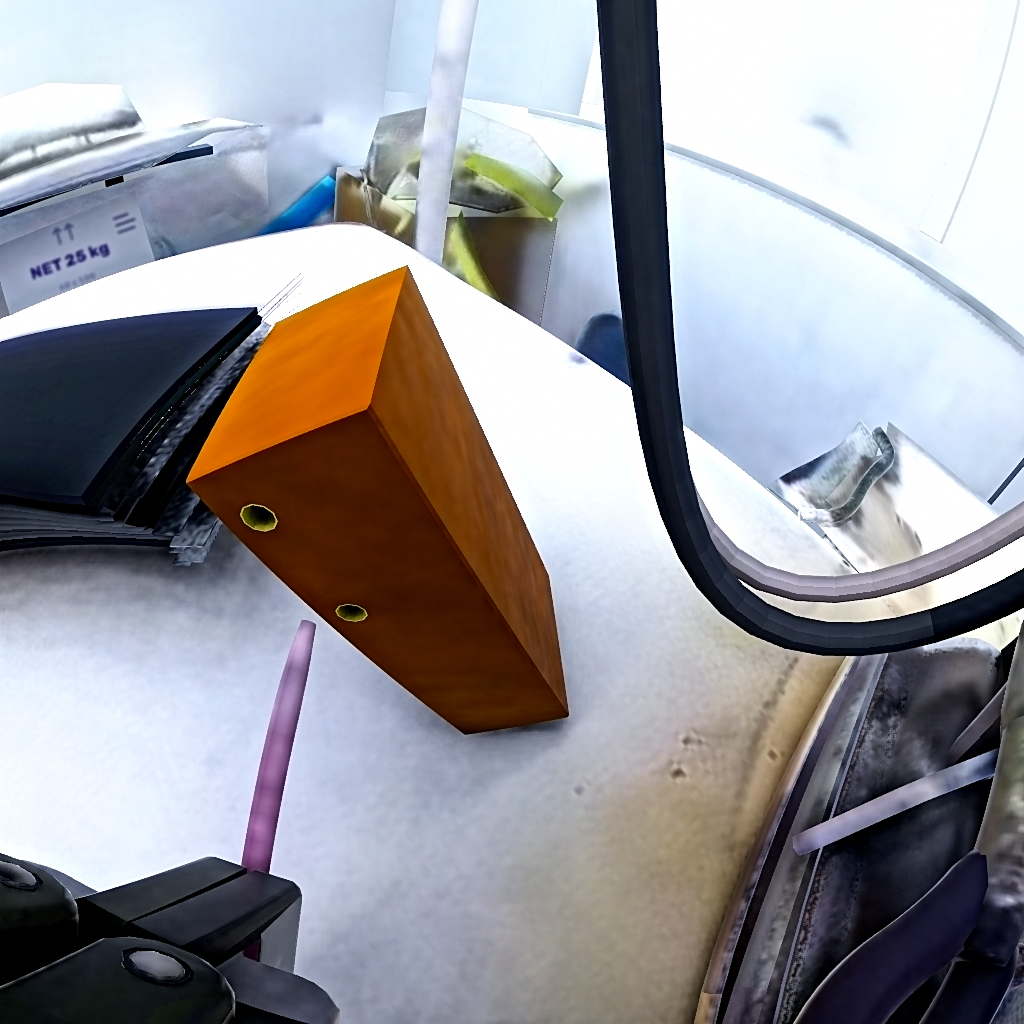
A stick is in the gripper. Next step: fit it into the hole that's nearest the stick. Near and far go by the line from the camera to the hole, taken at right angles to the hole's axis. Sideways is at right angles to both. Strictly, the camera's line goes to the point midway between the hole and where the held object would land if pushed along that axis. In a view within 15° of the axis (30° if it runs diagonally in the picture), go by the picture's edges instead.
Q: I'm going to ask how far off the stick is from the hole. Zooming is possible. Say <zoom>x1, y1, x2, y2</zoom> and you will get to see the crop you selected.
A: <zoom>210, 550, 460, 800</zoom>
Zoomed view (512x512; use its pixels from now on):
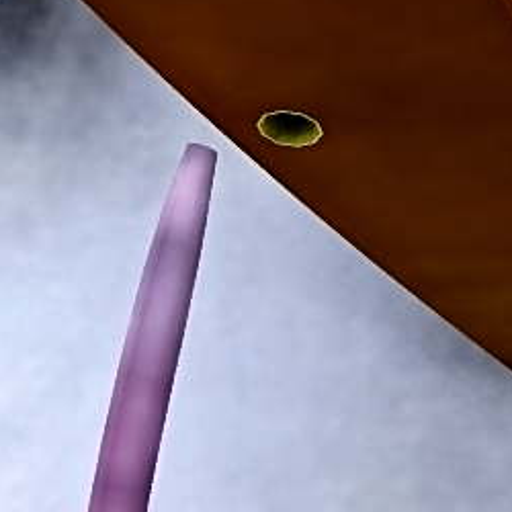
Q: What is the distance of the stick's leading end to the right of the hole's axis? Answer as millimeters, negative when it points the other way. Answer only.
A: -6.9
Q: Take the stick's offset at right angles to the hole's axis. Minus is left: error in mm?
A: -6.9 mm
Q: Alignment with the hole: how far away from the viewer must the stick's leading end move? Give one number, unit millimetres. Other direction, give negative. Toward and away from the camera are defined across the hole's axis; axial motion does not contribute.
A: +0.5
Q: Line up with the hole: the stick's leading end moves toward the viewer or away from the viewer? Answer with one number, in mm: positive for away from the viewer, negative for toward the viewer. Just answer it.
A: +0.5
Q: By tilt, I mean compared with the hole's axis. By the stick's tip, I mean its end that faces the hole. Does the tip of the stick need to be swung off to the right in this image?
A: No.
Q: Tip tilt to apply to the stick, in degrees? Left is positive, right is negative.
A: +6.4°
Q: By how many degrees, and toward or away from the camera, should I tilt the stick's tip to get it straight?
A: 13.4 degrees, away from the camera.
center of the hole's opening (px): [289, 129]
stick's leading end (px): [202, 149]
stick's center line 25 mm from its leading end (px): [128, 454]
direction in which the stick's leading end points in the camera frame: [0.11, -0.83, 0.54]
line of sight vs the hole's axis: 58.7°
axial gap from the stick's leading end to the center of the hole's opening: 3.6 mm
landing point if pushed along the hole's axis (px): [208, 111]
